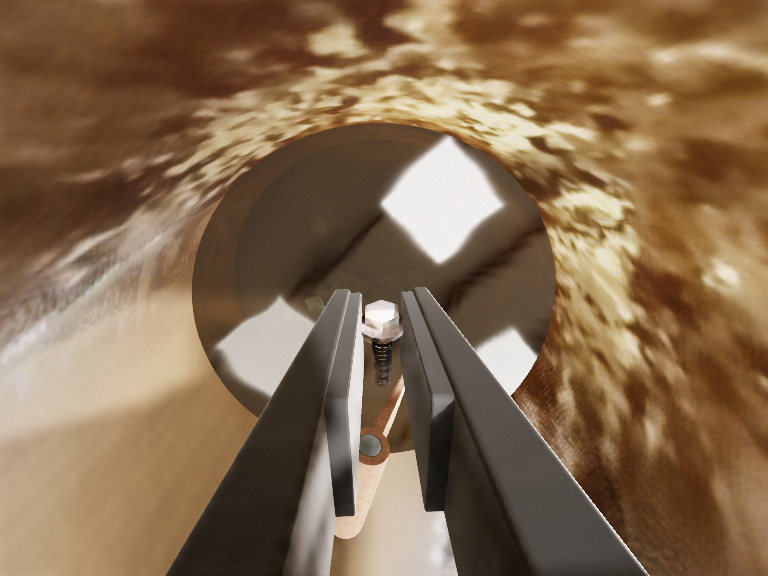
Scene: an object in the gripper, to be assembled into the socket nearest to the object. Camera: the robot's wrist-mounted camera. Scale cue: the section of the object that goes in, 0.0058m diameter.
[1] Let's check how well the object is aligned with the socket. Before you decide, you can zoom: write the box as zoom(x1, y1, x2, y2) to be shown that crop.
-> zoom(240, 260, 510, 530)
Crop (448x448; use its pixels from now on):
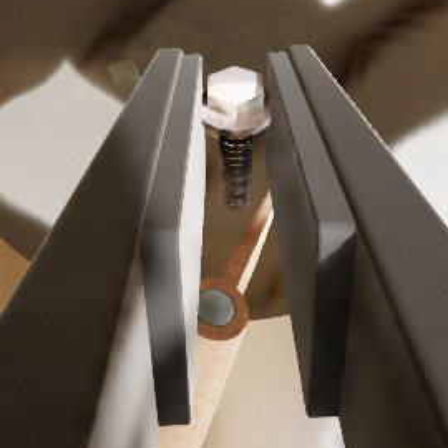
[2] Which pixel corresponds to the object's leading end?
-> (236, 200)
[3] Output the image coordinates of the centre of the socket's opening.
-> (214, 306)
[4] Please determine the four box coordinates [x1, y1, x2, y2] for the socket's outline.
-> [195, 289, 234, 325]
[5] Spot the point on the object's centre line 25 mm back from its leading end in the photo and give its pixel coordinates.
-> (235, 97)
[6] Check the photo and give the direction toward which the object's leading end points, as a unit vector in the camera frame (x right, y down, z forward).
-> [0.00, 0.84, 0.54]
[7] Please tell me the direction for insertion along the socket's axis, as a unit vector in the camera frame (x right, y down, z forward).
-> [-0.26, 0.91, 0.33]
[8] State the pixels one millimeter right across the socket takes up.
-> 4.6
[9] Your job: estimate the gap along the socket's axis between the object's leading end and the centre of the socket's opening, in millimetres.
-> 31 mm
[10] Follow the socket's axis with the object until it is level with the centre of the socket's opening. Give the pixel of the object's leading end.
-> (199, 314)
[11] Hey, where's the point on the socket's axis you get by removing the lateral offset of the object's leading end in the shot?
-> (252, 195)
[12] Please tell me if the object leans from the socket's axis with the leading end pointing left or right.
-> Right
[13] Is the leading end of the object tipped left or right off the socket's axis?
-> Right
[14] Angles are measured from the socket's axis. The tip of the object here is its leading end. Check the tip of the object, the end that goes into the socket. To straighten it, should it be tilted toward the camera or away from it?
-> Toward the camera
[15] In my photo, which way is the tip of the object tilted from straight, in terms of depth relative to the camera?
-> Away from the camera
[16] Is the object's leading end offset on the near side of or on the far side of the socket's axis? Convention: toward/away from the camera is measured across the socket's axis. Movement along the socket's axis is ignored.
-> Near side
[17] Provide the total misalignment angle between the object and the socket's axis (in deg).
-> 19°
